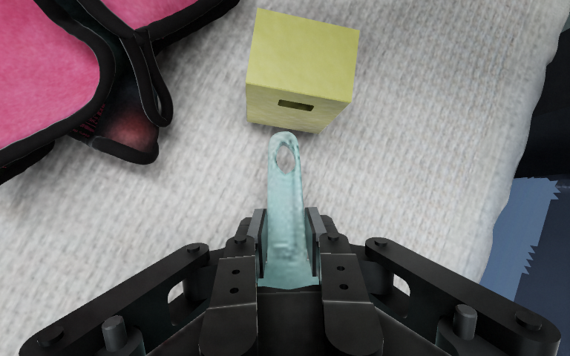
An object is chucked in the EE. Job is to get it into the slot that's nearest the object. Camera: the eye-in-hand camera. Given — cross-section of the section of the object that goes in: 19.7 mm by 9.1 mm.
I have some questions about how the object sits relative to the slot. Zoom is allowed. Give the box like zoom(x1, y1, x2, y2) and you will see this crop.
zoom(160, 50, 380, 270)
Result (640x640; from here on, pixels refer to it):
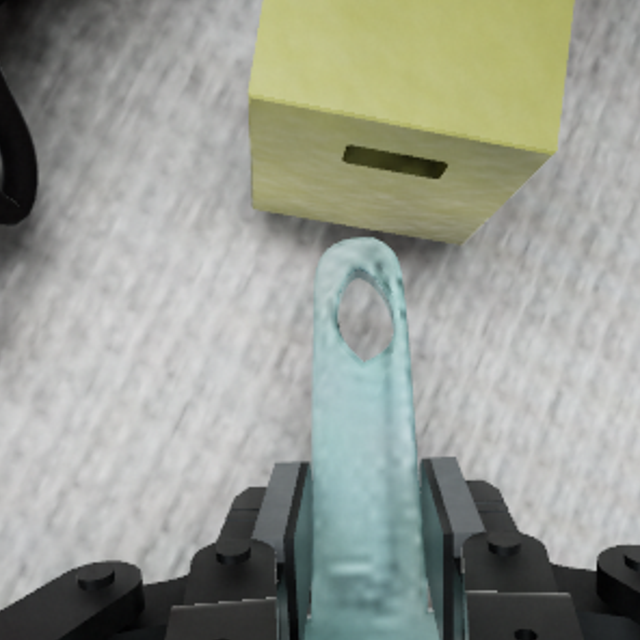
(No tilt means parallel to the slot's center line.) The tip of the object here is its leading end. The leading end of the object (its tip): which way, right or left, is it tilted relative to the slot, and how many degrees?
Left, 10°
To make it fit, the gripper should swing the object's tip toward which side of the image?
Right
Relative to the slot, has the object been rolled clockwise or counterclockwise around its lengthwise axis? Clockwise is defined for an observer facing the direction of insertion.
Counterclockwise
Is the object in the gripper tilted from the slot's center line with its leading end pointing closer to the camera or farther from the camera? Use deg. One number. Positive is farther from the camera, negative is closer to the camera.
4
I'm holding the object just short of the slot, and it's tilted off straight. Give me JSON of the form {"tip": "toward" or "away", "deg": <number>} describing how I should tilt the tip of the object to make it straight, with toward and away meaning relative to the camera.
{"tip": "toward", "deg": 4}
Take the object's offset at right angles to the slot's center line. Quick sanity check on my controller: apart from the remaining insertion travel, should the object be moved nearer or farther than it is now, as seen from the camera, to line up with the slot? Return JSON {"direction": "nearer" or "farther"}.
{"direction": "nearer"}
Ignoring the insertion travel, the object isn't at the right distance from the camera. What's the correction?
Bring it closer to the camera.
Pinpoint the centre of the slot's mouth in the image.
[394, 162]
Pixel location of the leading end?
[358, 242]
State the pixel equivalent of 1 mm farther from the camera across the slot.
1.9
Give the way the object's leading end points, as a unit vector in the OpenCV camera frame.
[-0.04, -0.98, 0.18]
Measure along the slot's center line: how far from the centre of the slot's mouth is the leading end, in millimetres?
13.7 mm
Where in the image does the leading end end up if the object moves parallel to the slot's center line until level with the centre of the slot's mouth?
[367, 181]
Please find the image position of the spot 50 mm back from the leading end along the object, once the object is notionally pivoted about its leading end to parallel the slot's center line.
[325, 474]
